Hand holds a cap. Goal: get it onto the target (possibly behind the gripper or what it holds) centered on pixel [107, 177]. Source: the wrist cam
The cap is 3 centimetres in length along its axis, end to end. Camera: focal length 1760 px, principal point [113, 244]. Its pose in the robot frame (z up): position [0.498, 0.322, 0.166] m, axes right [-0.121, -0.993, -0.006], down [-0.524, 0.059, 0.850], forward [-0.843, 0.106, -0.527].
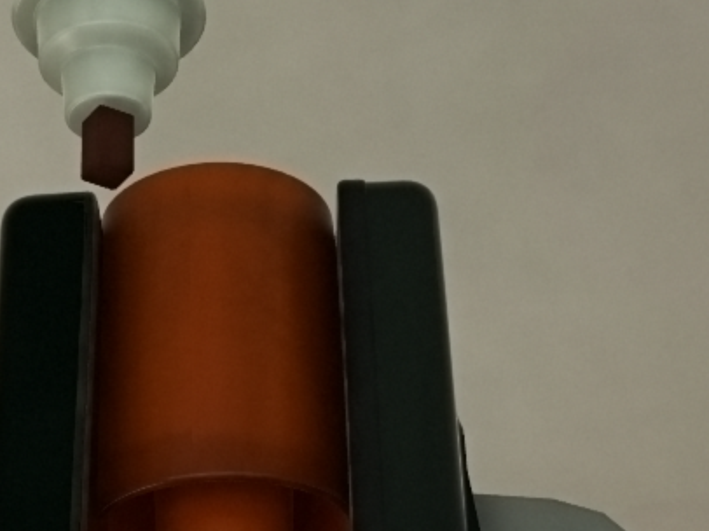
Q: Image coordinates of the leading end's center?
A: [216, 225]
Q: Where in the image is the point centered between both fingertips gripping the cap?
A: [220, 257]
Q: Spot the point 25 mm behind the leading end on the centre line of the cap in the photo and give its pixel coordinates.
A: [224, 523]
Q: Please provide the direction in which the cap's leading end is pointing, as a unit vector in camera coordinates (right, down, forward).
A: [0.01, -0.85, 0.53]
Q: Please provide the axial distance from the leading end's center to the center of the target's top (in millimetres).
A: 11 mm
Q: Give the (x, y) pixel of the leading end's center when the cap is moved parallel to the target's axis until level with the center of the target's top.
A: [212, 113]
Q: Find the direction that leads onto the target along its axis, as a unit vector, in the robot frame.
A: [0.00, 0.00, -1.00]
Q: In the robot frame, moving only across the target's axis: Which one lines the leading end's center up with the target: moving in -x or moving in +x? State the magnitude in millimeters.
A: -x, 8 mm
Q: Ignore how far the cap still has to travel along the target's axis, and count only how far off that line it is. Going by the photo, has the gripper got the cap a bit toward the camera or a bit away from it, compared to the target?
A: A bit toward the camera, 9 mm.
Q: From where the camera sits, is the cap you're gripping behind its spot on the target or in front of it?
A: In front
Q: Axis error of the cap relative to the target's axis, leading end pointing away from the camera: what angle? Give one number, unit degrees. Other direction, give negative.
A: 0
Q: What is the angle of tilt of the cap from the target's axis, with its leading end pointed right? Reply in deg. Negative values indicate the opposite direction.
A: 0
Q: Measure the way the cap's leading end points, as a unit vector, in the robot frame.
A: [0.00, 0.00, -1.00]
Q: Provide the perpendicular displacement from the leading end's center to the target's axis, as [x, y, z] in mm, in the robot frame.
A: [-8.2, 9.7, 0.0]
